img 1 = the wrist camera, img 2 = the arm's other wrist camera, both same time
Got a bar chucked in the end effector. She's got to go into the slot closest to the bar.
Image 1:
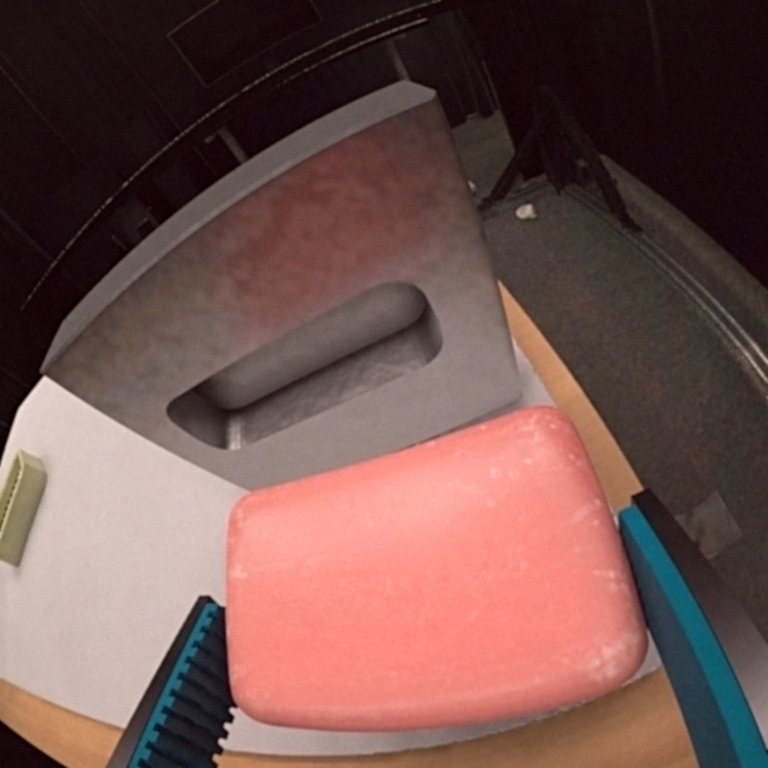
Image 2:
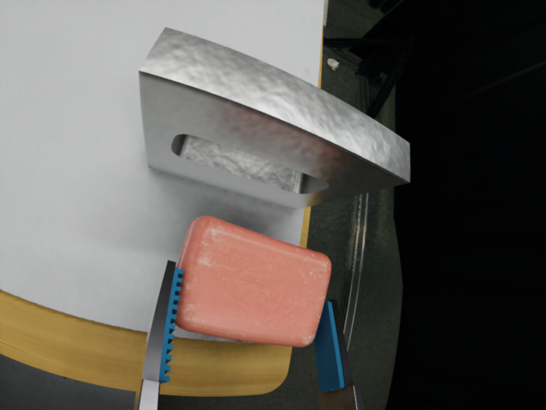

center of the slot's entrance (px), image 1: [295, 382]
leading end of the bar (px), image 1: [390, 469]
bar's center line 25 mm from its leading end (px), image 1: [408, 580]
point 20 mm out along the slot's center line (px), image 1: [301, 446]
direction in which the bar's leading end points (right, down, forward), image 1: [-0.13, -0.77, 0.62]
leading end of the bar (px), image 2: [266, 236]
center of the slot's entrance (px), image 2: [250, 168]
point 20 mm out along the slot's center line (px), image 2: [242, 206]
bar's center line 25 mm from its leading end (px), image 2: [254, 283]
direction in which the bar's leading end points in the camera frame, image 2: [0.24, -0.93, 0.29]
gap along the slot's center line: 30.7 mm
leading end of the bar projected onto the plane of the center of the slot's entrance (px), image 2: [277, 181]
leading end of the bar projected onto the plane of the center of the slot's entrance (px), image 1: [365, 367]

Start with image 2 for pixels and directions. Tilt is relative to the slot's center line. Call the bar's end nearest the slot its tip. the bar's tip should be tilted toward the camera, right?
yes

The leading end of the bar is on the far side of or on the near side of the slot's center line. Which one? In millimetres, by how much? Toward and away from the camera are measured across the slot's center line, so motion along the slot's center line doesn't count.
12.2 mm to the far side

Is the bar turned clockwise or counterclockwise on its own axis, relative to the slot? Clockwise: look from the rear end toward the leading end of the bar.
clockwise

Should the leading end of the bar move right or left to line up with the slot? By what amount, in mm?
14.9 mm left

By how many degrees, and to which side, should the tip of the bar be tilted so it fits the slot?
4° to the left

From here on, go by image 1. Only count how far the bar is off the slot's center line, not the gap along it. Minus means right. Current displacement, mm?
-19.2 mm

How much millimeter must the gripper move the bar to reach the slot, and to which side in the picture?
19.2 mm to the left
